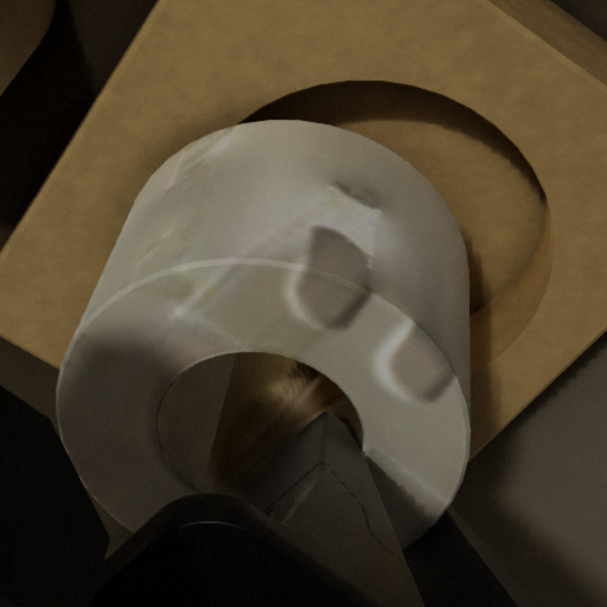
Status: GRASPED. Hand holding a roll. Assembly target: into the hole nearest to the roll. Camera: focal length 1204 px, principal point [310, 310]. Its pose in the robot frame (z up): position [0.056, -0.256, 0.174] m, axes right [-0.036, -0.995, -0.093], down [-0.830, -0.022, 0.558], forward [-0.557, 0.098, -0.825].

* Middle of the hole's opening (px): [366, 252]
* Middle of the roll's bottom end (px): [293, 279]
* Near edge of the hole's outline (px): [395, 82]
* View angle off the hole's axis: 31.3°
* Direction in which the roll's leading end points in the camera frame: [0.10, -0.56, 0.82]
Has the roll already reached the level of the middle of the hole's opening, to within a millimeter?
No
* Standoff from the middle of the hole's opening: 7 mm
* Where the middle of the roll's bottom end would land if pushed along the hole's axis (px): [297, 257]
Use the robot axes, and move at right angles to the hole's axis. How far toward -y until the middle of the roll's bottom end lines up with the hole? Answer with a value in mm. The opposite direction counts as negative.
+12
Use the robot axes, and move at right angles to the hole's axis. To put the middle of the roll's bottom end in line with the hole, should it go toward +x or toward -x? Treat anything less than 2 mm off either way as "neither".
neither
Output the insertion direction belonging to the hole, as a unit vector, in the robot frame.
[0.00, 0.00, -1.00]
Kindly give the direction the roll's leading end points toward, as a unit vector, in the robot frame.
[0.01, -0.01, -1.00]
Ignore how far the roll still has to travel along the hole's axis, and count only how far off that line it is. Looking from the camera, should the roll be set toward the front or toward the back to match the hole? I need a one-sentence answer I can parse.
It should be set toward the front.
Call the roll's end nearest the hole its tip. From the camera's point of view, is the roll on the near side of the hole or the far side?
The far side.
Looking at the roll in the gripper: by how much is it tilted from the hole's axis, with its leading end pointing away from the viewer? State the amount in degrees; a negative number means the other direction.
-0.5
